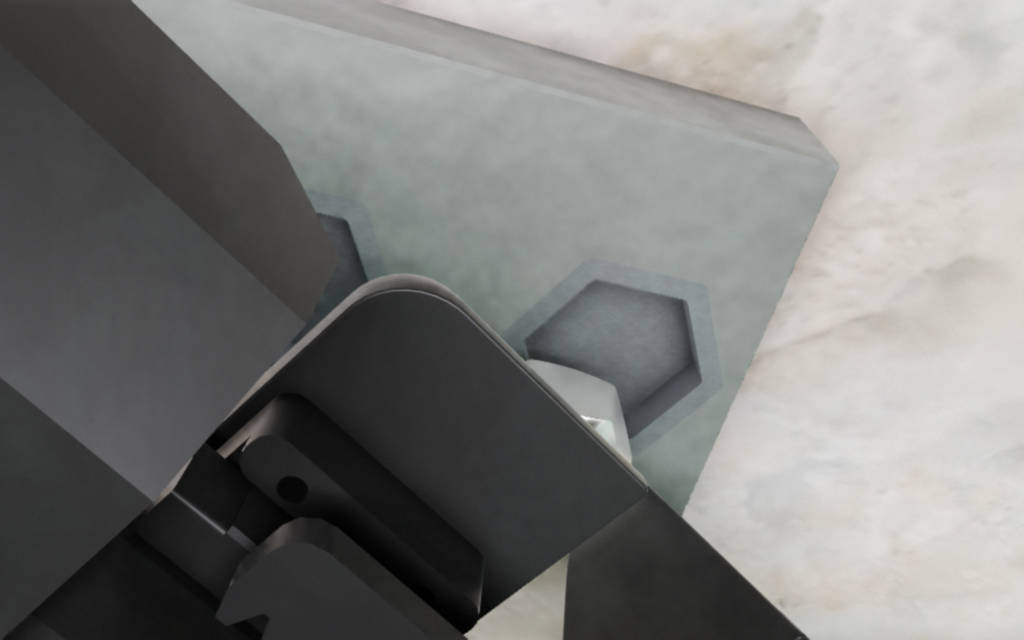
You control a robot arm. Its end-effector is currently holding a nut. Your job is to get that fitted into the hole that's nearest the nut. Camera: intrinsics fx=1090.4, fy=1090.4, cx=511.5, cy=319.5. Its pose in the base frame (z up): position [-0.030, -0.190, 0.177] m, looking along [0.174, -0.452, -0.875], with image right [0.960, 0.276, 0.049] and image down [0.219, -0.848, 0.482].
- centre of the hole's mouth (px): (613, 362)
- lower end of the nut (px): (550, 427)
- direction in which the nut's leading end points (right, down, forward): [0.13, -0.48, 0.87]
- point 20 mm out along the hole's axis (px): (630, 431)
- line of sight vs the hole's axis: 32°
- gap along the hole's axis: 11.3 mm
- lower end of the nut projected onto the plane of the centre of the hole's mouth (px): (545, 388)

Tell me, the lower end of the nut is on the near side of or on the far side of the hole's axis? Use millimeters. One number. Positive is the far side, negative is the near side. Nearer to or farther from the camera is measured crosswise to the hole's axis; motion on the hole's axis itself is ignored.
2.6

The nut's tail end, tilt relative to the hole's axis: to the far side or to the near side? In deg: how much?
2° to the near side

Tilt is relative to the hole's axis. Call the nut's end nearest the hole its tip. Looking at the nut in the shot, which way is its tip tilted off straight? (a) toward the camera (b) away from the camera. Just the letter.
b

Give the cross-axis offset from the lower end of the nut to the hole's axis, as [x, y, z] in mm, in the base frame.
[9.5, 7.7, 0.0]

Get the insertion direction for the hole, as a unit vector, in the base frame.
[0.00, 0.00, -1.00]

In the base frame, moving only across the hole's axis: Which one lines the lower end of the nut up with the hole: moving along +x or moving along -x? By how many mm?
9.5 mm +x

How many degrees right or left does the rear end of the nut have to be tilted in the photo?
10° right.

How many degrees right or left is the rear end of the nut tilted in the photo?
10° left.
